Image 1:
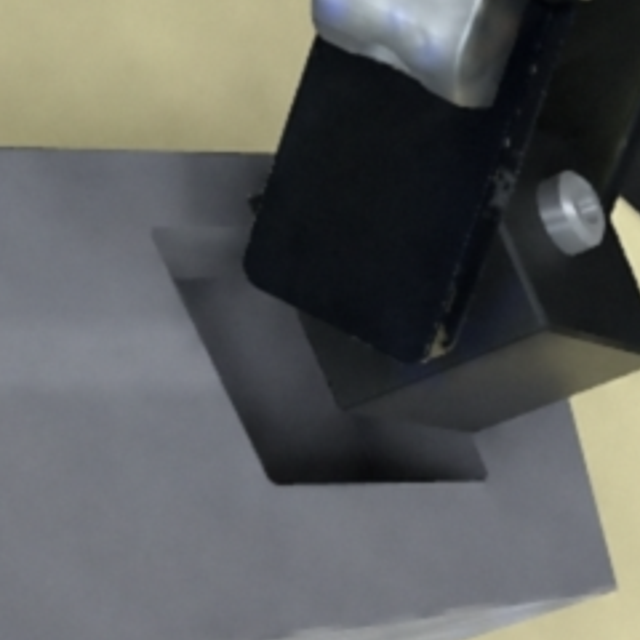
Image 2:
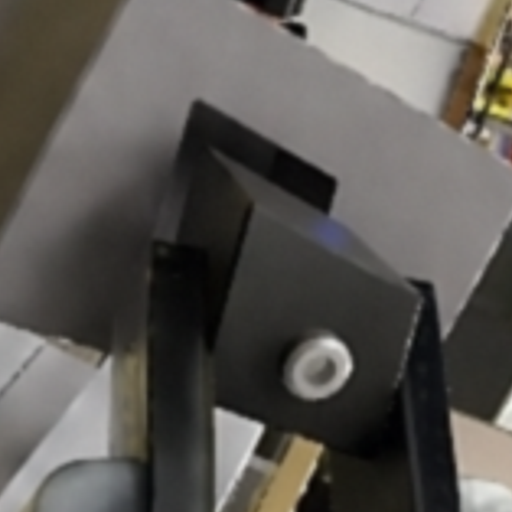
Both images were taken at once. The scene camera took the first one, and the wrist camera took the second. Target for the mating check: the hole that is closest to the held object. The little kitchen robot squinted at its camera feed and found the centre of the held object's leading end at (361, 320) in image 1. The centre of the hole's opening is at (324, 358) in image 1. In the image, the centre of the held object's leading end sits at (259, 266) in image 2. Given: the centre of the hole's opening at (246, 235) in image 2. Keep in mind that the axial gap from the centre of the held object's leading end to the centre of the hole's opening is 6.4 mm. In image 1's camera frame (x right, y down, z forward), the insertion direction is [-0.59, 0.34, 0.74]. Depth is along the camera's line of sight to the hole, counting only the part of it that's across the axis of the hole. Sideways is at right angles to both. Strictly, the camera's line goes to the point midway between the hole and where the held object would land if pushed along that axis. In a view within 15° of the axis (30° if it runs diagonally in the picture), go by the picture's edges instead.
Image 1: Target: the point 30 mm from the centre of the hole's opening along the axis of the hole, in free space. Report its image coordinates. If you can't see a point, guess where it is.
(512, 264)

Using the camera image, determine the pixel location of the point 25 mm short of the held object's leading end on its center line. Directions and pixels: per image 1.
(565, 234)

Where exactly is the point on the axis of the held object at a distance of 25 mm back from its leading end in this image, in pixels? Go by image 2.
(319, 346)

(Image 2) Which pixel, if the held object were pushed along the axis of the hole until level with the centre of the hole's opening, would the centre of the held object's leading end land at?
(236, 247)

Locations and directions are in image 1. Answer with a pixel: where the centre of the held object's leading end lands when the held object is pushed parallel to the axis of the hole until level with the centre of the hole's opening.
(324, 339)

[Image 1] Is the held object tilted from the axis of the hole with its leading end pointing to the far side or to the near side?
Near side

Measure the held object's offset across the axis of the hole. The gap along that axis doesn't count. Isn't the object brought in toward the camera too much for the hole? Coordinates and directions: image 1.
No

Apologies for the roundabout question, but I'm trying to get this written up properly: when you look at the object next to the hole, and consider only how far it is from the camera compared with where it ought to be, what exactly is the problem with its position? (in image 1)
It's too far from the camera

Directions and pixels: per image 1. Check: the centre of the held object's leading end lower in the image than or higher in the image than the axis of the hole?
Higher

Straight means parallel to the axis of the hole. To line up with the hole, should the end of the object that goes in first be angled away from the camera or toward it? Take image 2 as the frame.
toward

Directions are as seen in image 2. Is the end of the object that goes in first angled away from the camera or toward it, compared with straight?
away
